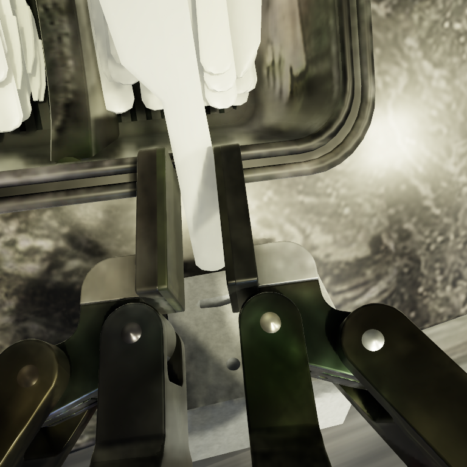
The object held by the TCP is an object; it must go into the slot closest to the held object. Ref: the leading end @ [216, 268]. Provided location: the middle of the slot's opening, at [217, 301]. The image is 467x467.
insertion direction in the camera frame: [0.00, 0.73, 0.69]
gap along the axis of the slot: 19 mm
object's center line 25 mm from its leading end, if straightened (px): [214, 214]
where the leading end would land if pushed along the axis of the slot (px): [218, 301]

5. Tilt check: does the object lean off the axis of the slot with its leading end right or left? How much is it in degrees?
6 degrees right

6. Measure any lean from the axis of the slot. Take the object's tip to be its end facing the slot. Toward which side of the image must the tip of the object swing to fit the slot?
Left

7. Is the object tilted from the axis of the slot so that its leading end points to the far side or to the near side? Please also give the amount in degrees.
8 degrees to the far side

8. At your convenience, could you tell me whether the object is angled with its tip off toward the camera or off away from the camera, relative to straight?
Away
